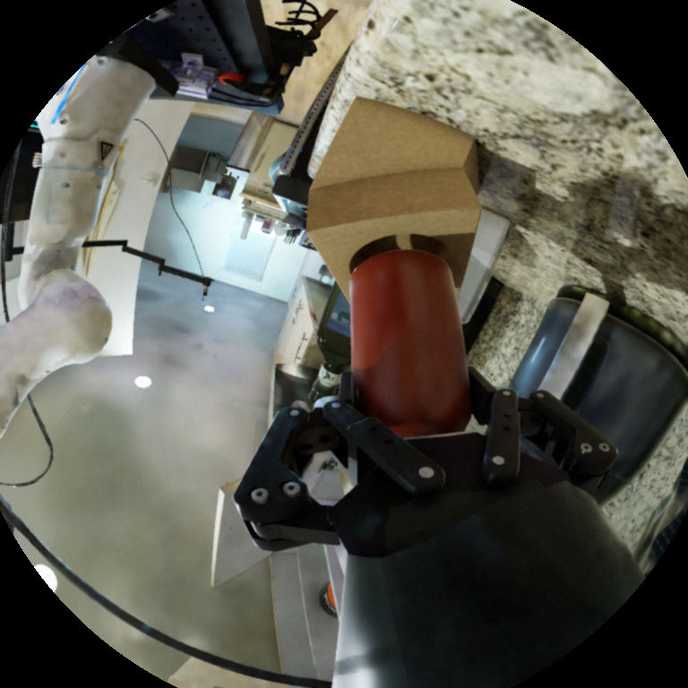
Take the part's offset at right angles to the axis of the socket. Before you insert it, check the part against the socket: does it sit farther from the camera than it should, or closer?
Farther
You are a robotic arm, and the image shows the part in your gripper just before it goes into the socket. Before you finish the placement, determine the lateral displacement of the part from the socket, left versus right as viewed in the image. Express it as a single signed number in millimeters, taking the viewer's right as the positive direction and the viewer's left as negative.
-2 mm
